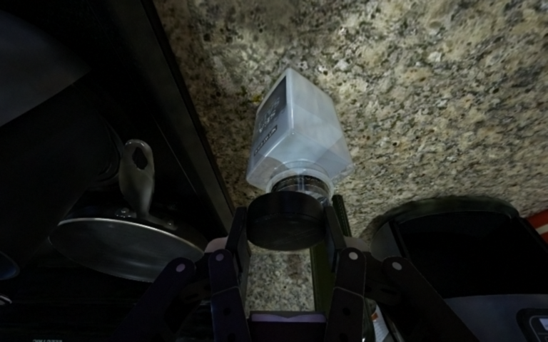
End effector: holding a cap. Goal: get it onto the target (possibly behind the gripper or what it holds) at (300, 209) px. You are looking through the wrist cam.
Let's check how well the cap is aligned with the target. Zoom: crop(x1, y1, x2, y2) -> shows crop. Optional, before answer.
crop(210, 110, 370, 270)
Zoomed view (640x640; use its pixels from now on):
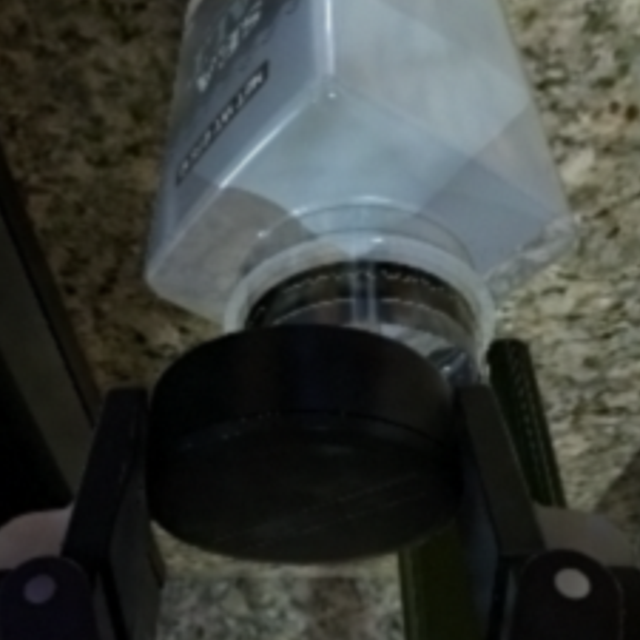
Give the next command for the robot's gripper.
Tilt the cap's back end 3 deg closer to the camera, pivoting on its leading end. Move the cap 11.7 mm right and 7.0 mm farther from the camera. Then guide it straight on.
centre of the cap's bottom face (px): (300, 408)
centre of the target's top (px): (362, 397)
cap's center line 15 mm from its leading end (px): (302, 484)
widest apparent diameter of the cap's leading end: 300 px
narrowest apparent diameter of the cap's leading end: 153 px
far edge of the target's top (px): (361, 462)
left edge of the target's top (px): (236, 400)
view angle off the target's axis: 56 deg
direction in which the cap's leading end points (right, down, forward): [0.02, -0.76, 0.65]
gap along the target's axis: 6.7 mm
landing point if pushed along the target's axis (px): (300, 377)
